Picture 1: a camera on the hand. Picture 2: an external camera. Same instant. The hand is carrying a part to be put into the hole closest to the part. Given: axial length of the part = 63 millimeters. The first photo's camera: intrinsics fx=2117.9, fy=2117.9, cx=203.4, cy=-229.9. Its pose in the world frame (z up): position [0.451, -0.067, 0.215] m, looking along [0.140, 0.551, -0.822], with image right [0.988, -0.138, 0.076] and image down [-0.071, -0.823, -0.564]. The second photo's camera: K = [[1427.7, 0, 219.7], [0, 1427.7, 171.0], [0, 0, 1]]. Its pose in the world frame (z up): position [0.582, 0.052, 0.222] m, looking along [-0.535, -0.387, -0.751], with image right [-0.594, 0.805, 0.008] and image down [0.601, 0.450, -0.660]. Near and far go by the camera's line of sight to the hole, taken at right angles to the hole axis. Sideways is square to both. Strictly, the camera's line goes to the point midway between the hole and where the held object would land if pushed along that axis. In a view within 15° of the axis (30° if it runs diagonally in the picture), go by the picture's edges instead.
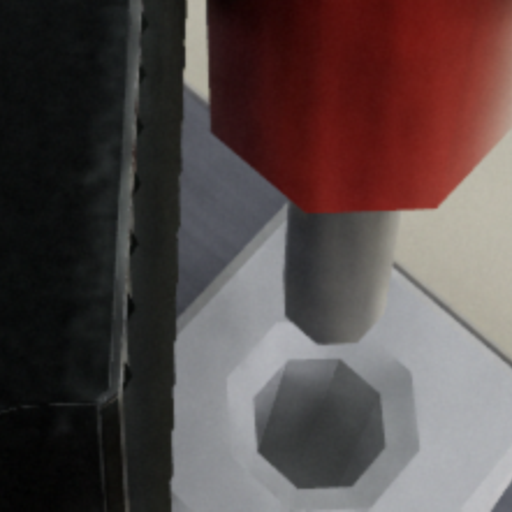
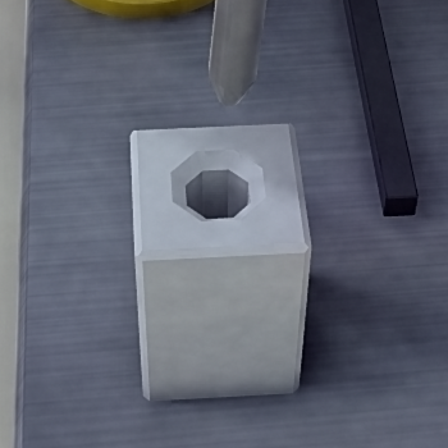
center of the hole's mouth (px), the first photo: [322, 413]
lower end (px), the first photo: [330, 326]
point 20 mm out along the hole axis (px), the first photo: [362, 310]
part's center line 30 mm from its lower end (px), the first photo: [355, 107]
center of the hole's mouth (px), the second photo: [218, 184]
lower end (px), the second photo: [228, 100]
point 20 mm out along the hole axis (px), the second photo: [219, 83]
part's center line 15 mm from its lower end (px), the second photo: [239, 13]
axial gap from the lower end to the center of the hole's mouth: 16 mm
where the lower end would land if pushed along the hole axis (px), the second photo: [227, 180]
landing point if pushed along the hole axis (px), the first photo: [300, 407]
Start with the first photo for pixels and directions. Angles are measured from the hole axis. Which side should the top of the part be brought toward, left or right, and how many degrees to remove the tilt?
Right, 5°
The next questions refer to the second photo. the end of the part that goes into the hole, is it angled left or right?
left
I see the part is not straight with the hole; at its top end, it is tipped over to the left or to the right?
It is tipped to the right.
